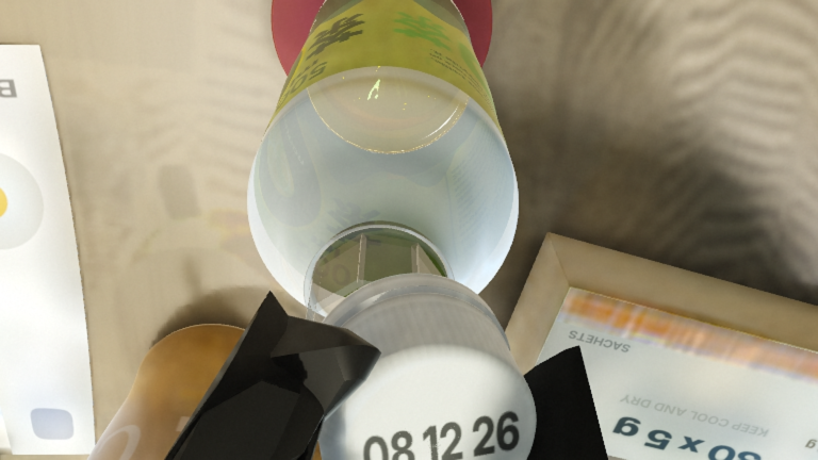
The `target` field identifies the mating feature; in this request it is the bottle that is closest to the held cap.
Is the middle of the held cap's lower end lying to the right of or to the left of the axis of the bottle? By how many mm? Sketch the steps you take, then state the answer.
Leading end at [405, 361], bottle at [375, 346]
Gap along the axis ≈ 8.5 mm
Pushed straight on, it lands at [404, 331]
Its miss has a component of 29.4 px to the right
Scale that way ≈ 5.9 px/mm
Offset = 29.4 / 5.9 = 5.0 mm
=> 5.0 mm right

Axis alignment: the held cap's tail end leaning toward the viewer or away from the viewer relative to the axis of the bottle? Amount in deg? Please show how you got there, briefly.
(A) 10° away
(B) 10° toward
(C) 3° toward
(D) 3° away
Leading end at [405, 361]
20 mm back along its center line: [432, 440]
If it were straight, that would be at [406, 447]
The difference has a component of 5.6 px toward the viewer
At about 5.69 px/mm, that's 5.6 / 5.69 = 1.0 mm
Its tail end leans asin(1.0 / 20) = 3° that way, so its leading end points away from the viewer
=> C

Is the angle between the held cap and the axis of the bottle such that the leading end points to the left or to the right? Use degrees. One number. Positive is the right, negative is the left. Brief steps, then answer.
Leading end at [405, 361]
20 mm back along its center line: [432, 440]
If it were straight, that would be at [406, 447]
The difference has a component of 26.0 px to the right
At about 7.3 px/mm, that's 26.0 / 7.3 = 3.6 mm
Its tail end leans asin(3.6 / 20) = 10° that way, so its leading end points to the left
=> -10

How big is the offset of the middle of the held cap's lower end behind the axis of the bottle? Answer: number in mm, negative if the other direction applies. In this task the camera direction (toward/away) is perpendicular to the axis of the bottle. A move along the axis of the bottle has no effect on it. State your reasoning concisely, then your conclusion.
Leading end at [405, 361], bottle at [375, 346]
Gap along the axis ≈ 8.5 mm
Pushed straight on, it lands at [404, 331]
Its miss has a component of 15.5 px toward the viewer
Scale that way ≈ 4.93 px/mm
Offset = 15.5 / 4.93 = 3.1 mm
=> -3.1

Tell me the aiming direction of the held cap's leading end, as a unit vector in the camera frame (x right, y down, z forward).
[-0.19, -0.39, 0.90]

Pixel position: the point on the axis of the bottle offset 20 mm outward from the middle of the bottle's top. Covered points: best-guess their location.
[372, 424]

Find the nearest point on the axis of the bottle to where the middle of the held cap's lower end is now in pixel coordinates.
[374, 376]

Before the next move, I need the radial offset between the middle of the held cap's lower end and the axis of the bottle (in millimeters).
5.9
